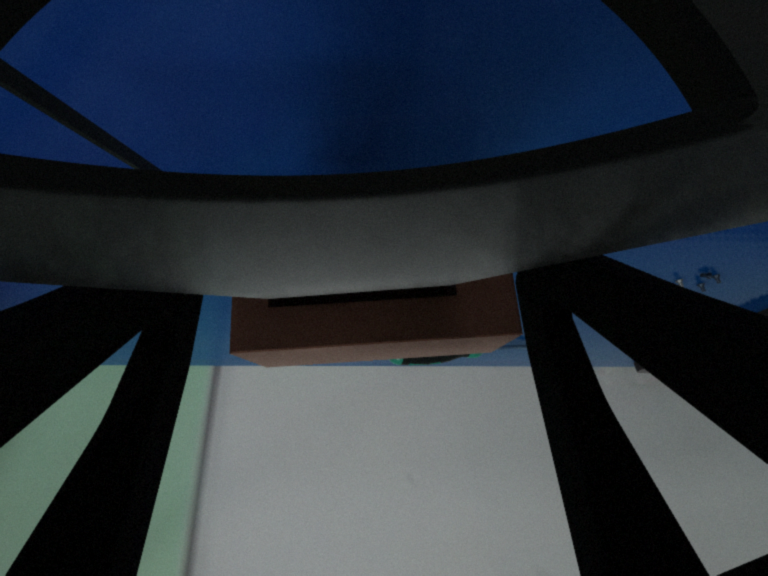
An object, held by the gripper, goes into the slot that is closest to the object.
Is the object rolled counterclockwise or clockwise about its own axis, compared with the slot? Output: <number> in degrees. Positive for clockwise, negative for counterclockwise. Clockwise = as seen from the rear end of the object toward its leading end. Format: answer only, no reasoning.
-1

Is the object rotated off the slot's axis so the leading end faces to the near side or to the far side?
far side

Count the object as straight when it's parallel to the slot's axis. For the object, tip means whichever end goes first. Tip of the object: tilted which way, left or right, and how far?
2° to the left

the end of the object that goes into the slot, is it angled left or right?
left

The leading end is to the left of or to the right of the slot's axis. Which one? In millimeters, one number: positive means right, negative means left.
-0.5

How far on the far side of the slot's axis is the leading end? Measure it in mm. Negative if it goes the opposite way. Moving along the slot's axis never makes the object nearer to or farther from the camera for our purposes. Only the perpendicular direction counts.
-1.7

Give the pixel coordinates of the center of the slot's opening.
x=361, y=269

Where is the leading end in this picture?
x=358, y=264

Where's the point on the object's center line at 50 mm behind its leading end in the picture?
x=360, y=245

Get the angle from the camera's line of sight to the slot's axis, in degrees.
20 degrees

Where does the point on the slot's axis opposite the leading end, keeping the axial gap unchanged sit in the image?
x=359, y=259

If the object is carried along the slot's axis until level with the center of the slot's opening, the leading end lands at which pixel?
x=360, y=274

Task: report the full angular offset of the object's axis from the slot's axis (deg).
15 degrees
